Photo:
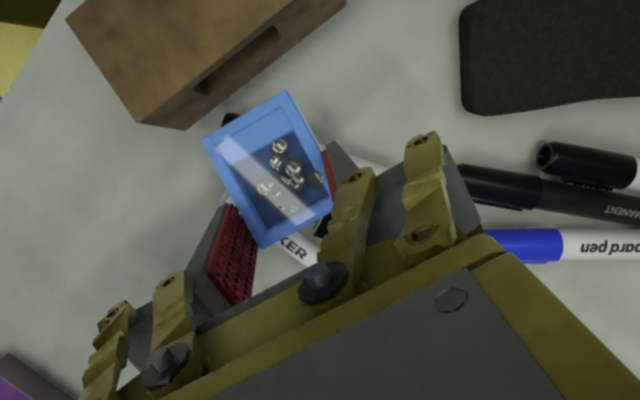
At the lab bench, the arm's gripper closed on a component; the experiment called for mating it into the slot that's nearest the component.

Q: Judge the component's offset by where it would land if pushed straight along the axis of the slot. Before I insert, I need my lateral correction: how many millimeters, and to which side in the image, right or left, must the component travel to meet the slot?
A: 10.4 mm, right
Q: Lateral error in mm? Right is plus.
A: -10.4 mm
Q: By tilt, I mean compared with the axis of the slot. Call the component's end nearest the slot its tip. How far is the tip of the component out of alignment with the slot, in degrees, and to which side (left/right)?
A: 6.1 degrees, right
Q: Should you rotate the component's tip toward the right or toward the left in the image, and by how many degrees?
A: Toward the left, 6.1°
